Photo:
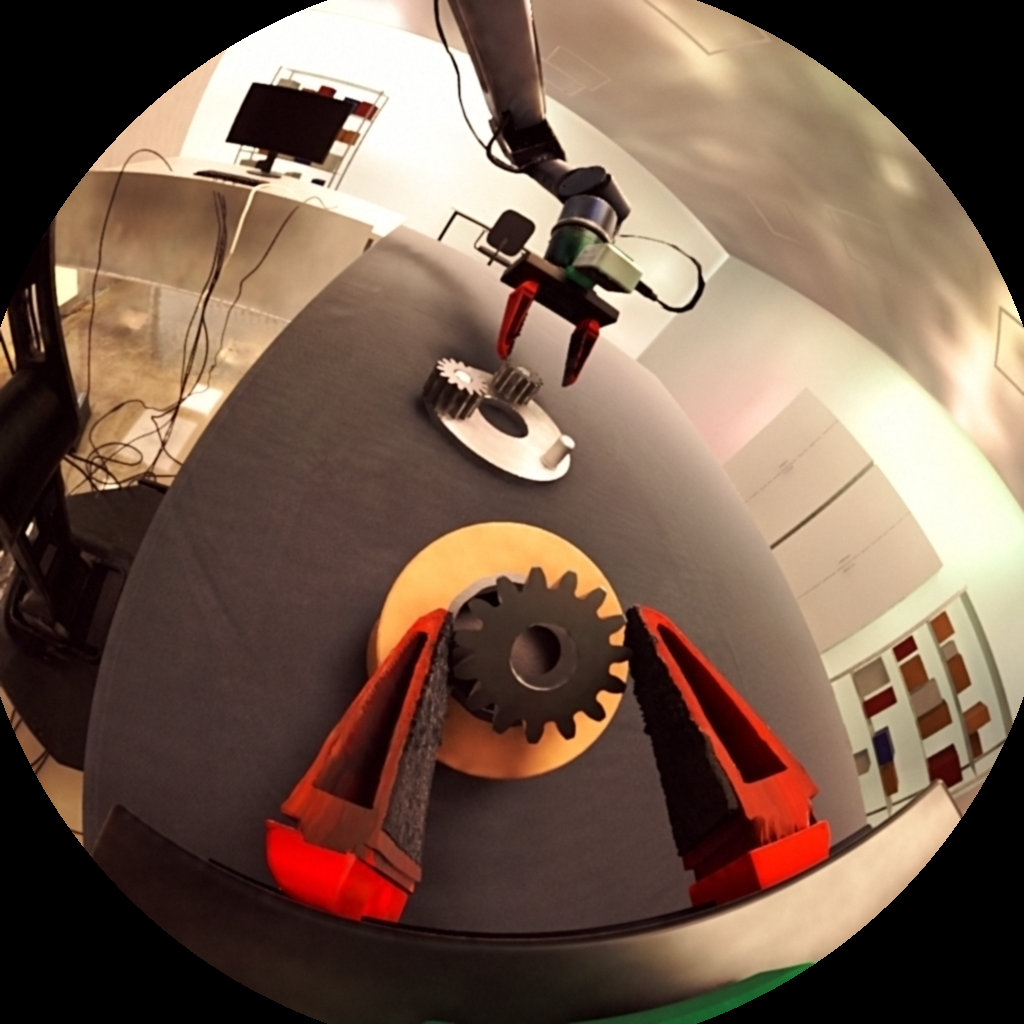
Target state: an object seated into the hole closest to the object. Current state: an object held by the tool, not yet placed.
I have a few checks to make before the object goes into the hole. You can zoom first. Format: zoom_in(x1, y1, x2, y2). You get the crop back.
zoom_in(410, 530, 690, 810)
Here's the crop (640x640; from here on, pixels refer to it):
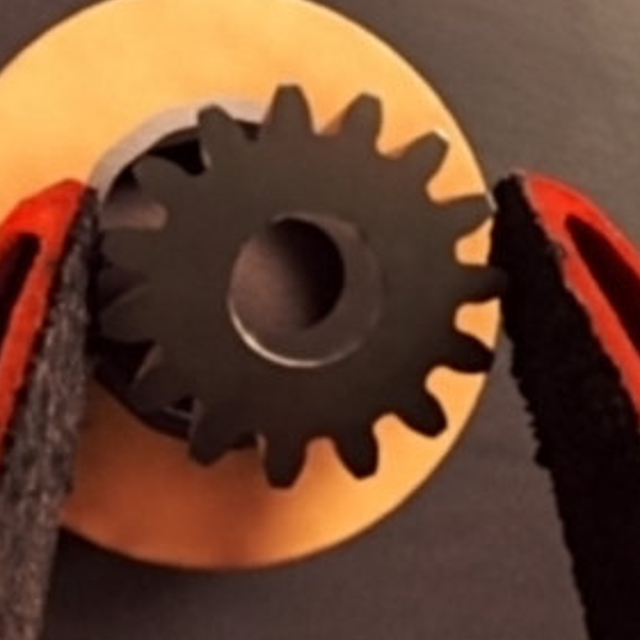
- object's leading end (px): [286, 275]
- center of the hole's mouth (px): [243, 271]
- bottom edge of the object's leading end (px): [310, 432]
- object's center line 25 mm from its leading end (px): [307, 289]
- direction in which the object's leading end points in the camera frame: [-0.02, 0.31, 0.95]
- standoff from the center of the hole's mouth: 0.8 cm
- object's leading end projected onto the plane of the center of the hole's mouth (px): [263, 278]
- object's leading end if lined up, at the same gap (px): [264, 268]
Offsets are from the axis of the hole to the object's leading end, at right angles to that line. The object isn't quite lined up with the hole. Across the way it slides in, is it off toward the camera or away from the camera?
away
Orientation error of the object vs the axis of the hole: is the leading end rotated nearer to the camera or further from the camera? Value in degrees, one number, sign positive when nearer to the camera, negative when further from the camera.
-17
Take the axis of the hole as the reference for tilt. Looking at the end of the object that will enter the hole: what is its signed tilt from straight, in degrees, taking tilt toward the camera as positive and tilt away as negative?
-17°
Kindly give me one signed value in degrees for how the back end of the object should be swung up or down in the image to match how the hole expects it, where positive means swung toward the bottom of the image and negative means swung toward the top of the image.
-4°
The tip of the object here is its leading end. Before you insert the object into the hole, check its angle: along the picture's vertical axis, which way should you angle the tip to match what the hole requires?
Down
